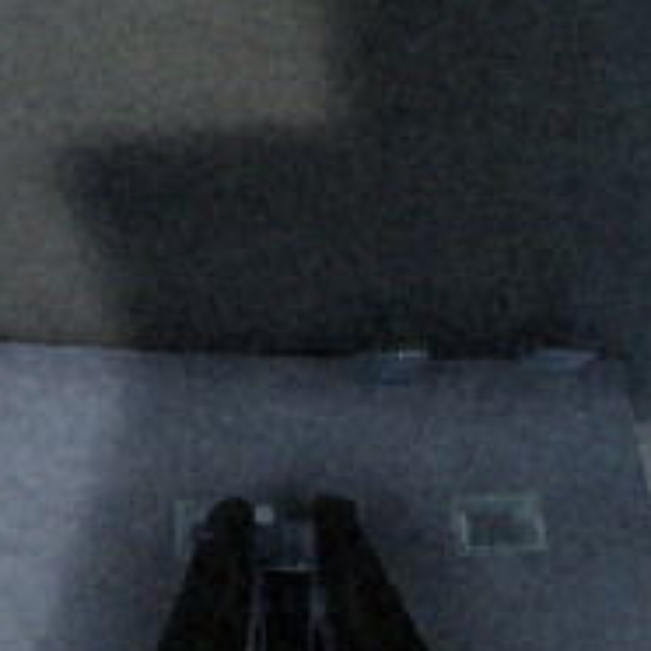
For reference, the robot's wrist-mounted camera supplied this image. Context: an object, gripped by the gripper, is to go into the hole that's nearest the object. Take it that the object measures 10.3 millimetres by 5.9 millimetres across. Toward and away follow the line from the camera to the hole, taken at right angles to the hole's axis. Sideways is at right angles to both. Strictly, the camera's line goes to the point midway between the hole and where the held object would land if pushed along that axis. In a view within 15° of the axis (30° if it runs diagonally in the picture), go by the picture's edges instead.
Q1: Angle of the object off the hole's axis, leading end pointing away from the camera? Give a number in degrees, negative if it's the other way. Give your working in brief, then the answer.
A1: If it were straight, the object would be seen about 17° from end-on
It's seen about 1° from end-on
Its tail end leans 17 - 1 = 16° nearer to the camera, so its leading end points further from the camera
Final answer: +16
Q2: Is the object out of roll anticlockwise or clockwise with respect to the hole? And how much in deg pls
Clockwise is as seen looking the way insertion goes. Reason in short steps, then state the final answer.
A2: Across its leading end, its midline runs from (281,570) to (282,526)
Matched to the hole, that would run from (282,570) to (281,526)
So it's rolled about 2° clockwise
Final answer: clockwise, 2°
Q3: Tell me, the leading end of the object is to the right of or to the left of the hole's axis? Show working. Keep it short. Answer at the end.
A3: Leading end at (281,548), hole at (229,532)
Gap along the axis ≈ 3.5 mm
Pushed straight in, it lands at (277,554)
Its miss has a component of 51.3 px to the right
Scale that way ≈ 7.52 px/mm
Offset = 51.3 / 7.52 = 6.8 mm
Final answer: right
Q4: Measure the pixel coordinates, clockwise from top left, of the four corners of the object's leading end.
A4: (242,525), (322,526), (322,570), (241,570)
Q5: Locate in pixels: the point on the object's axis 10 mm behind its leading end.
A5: (282,548)
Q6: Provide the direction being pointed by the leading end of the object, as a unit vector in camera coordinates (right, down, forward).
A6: [0.00, 0.44, 0.90]
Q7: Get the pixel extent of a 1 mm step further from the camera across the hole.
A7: 7.1
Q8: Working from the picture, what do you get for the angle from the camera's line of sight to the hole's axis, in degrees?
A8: 16°
